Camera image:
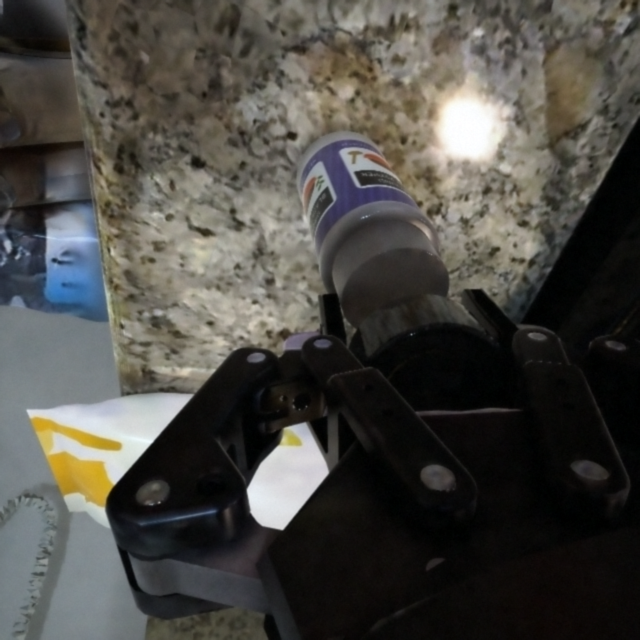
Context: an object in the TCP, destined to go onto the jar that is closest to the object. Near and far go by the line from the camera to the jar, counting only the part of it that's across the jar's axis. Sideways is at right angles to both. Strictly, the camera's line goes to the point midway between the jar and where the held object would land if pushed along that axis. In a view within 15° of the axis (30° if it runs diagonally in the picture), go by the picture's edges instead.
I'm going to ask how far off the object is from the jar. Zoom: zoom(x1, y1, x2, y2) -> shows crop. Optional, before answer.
zoom(240, 140, 560, 460)
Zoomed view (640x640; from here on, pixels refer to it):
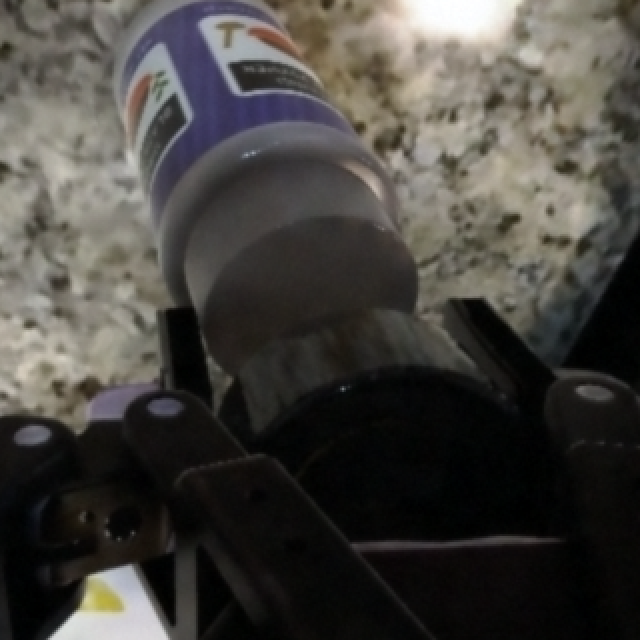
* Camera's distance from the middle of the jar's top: 16.0 cm
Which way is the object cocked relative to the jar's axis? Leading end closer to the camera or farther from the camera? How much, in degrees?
Farther, 16.6°
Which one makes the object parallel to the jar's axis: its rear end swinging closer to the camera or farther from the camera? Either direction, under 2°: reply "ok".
Farther
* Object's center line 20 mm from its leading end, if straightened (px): (395, 537)
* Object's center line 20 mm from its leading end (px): (386, 509)
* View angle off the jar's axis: 40.9°
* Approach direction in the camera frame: [-0.15, -0.63, 0.76]
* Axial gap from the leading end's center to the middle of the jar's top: 24.3 mm
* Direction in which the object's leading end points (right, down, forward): [-0.05, -0.41, 0.91]
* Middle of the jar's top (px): (311, 311)
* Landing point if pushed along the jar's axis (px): (310, 344)
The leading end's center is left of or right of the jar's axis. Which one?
Left
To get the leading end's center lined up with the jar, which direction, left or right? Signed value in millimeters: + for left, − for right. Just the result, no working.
-2.5
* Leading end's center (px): (352, 439)
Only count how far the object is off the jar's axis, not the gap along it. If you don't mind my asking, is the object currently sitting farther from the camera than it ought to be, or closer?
farther
